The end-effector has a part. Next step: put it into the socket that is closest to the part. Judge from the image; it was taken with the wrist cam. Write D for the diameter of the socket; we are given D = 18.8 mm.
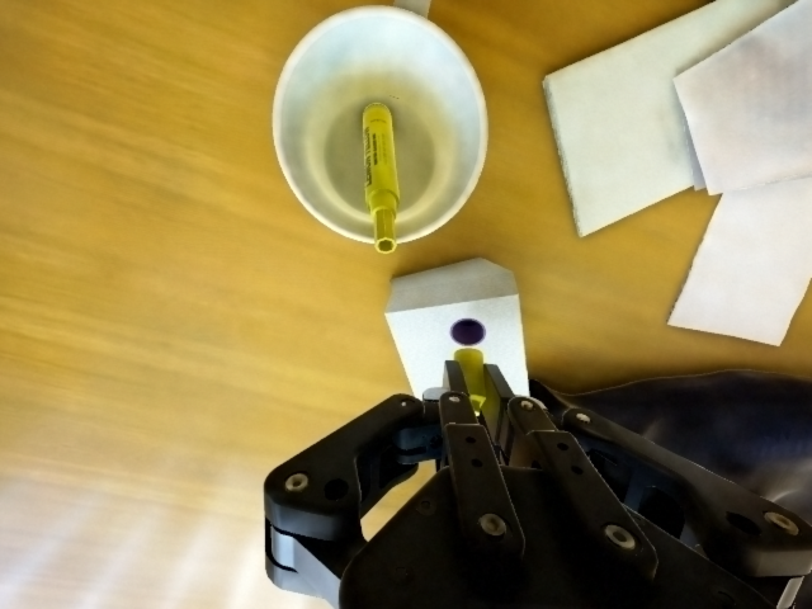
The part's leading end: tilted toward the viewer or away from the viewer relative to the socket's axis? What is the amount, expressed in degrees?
21 deg toward
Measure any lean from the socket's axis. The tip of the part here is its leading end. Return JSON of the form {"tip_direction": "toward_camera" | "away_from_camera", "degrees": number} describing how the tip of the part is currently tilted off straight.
{"tip_direction": "toward_camera", "degrees": 21}
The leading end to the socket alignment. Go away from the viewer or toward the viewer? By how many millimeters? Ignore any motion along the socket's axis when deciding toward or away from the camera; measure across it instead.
1.7 mm away
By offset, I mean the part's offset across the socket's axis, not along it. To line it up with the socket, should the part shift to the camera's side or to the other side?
the other side
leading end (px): (468, 354)
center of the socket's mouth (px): (467, 332)
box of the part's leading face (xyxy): [453, 347, 483, 361]
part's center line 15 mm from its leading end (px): (469, 381)
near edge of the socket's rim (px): (467, 319)
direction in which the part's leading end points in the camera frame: [0.08, -0.80, 0.59]
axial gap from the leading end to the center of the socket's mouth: 21.8 mm
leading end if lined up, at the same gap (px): (467, 357)
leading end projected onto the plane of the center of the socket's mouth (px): (468, 330)
